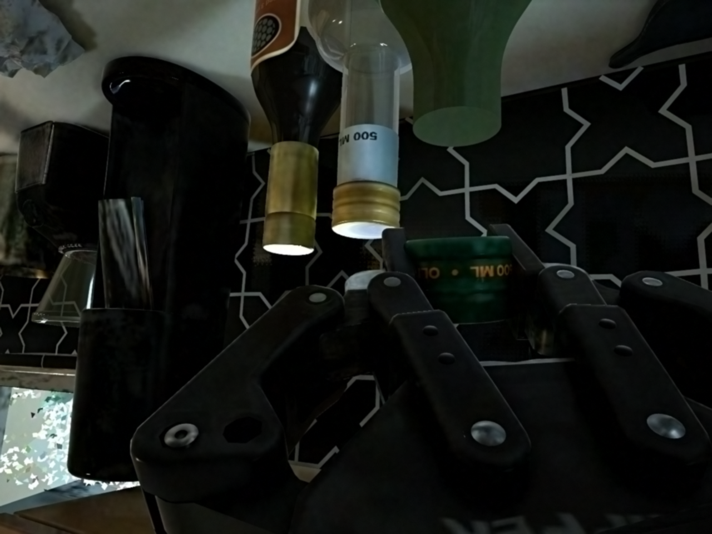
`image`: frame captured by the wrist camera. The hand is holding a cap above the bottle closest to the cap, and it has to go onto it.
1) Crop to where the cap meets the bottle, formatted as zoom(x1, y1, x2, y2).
zoom(330, 30, 670, 370)
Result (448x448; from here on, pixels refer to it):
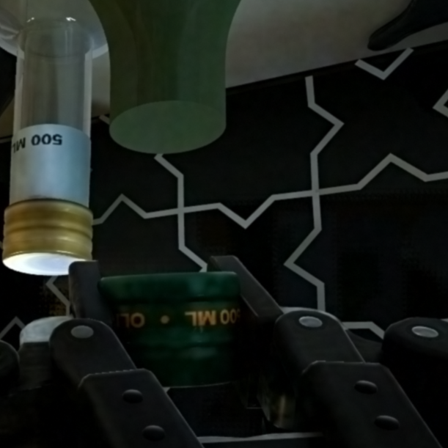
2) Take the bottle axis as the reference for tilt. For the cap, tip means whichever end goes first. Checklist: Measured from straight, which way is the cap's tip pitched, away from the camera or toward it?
The tip is pitched 13° toward the camera.
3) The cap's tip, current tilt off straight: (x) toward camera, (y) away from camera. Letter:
x
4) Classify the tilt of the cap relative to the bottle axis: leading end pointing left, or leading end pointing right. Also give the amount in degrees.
left, 2 degrees
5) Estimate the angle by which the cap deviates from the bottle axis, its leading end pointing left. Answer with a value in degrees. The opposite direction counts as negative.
+2
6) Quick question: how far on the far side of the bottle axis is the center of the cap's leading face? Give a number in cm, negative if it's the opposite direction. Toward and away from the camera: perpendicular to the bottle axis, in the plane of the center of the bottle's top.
+0.8
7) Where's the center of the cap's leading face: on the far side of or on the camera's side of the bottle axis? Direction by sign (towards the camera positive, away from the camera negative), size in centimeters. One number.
-0.8
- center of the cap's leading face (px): [167, 275]
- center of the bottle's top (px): [166, 129]
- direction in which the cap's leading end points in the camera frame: [-0.04, -1.00, -0.02]
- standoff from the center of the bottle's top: 3.1 cm
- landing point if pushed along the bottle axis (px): [167, 144]
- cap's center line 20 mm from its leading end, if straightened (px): [166, 364]
